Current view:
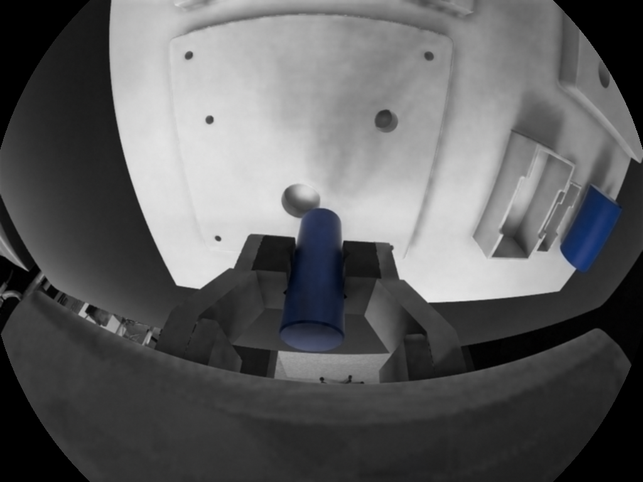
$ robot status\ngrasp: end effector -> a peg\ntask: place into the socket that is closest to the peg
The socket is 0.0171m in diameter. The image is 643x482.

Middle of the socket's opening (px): (300, 201)
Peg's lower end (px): (321, 225)
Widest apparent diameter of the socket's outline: 39 px
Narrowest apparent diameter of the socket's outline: 34 px
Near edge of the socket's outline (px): (303, 183)
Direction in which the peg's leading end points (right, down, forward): [0.05, -0.62, 0.78]
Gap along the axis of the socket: 0.0128 m
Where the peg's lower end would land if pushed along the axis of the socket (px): (322, 208)
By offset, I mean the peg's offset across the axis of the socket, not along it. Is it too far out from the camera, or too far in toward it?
Too far out from the camera, 2.1 mm.
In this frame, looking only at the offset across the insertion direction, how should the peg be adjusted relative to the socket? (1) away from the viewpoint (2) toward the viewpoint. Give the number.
2
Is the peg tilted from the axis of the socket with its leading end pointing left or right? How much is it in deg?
1 degree right
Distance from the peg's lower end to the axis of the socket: 0.0099 m
